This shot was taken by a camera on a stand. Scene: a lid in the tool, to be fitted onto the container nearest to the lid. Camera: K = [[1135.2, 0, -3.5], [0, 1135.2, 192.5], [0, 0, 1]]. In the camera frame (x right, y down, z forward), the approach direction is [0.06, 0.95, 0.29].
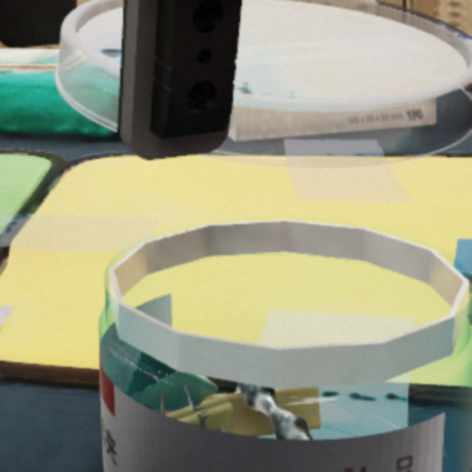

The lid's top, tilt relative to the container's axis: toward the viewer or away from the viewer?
toward

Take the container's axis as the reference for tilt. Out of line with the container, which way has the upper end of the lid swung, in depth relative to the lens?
Toward the lens

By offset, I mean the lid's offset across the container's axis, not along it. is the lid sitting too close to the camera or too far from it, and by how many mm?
too close to the camera, 13.2 mm

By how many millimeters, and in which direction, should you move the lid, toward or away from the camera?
13.2 mm away from the camera

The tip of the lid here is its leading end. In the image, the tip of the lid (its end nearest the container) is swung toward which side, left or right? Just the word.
left

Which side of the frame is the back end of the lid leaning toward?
Right

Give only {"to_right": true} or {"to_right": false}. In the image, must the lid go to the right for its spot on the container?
{"to_right": true}

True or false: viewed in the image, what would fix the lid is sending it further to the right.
True
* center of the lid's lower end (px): (261, 86)
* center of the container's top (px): (280, 275)
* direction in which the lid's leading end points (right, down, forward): [-0.02, 0.91, 0.41]
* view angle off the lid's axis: 72°
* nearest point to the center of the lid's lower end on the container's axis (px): (282, 75)
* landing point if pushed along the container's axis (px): (260, 292)
